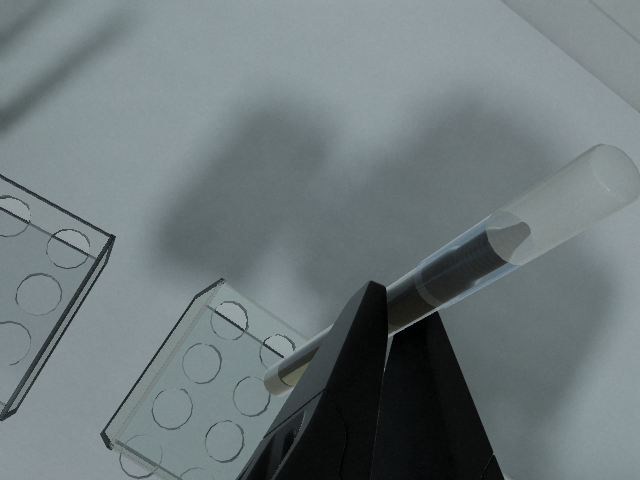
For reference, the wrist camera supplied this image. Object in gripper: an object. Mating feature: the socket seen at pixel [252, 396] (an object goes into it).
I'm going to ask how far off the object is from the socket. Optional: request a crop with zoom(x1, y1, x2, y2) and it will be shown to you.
zoom(230, 310, 350, 430)
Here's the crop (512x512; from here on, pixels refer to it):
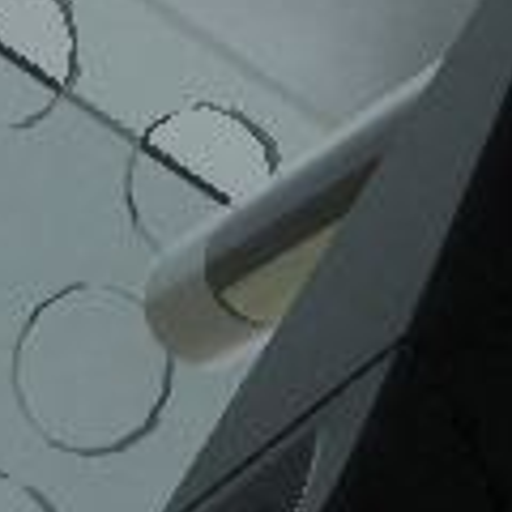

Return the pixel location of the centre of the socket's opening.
(95, 367)

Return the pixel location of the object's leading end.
(197, 306)

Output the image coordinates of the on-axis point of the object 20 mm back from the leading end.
(309, 237)

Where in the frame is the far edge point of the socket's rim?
(174, 369)

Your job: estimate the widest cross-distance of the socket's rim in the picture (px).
166 px

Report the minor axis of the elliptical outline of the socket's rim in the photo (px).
154 px

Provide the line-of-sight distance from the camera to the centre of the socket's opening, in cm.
20.5 cm

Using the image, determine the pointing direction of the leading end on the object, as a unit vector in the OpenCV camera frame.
[-0.42, 0.41, 0.81]

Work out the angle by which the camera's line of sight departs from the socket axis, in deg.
14°

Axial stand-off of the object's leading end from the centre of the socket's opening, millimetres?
Hard to tell when looking along the axis: probably 1 to 23 mm. A side view would help.

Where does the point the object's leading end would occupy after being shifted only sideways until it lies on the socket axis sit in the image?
(114, 369)

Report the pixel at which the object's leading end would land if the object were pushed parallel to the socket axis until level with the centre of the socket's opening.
(177, 306)

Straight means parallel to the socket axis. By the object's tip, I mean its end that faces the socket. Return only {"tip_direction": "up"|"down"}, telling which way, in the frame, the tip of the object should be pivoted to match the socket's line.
{"tip_direction": "up"}

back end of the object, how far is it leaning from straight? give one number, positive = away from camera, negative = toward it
+5°

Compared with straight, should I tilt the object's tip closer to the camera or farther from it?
Farther from the camera.

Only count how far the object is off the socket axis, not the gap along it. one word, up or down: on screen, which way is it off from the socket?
up

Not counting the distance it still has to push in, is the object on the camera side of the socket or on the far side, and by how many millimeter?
On the far side, 5.9 mm.

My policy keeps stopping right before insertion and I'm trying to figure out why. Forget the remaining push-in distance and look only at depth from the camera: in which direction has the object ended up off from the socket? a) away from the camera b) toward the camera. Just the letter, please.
a

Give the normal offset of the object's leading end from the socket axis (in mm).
7.5 mm
